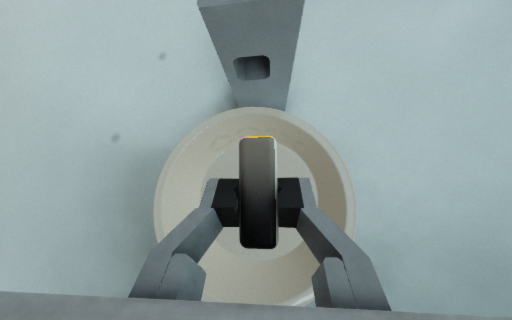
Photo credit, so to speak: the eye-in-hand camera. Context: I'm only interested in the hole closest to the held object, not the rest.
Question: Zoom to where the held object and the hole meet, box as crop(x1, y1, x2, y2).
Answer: crop(100, 10, 410, 320)
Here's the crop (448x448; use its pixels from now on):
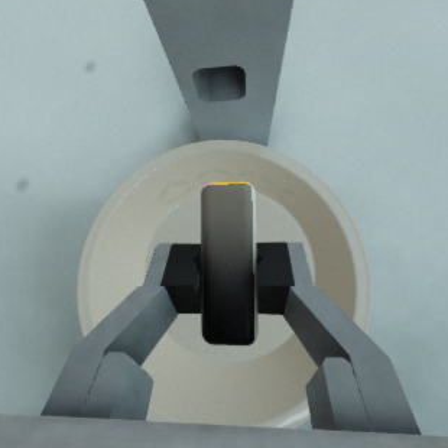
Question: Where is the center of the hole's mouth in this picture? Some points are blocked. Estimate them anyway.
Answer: [220, 85]
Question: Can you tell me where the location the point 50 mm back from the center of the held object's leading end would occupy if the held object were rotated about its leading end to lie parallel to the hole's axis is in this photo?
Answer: [231, 337]
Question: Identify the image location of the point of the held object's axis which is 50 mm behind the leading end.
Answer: [230, 331]
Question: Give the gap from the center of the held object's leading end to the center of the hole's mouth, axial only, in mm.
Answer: 39.8 mm
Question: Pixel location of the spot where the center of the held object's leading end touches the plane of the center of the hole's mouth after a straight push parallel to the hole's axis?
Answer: [226, 83]
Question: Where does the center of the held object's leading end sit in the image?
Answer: [228, 185]
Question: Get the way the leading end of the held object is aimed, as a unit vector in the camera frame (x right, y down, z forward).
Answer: [-0.01, -1.00, 0.07]
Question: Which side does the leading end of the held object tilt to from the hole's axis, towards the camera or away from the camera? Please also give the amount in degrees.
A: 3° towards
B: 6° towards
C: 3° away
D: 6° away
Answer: B
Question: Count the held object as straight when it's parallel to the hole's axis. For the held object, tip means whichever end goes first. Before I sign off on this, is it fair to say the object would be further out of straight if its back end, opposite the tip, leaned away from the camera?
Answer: Yes
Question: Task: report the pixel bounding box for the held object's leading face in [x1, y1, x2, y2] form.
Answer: [201, 179, 252, 189]
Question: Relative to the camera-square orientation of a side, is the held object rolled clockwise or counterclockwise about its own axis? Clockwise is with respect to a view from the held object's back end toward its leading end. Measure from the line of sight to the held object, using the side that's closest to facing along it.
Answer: Counterclockwise
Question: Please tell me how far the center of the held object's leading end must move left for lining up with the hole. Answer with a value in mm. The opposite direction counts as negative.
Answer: +2.5
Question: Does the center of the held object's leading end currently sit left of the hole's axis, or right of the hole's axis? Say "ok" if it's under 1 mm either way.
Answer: Right
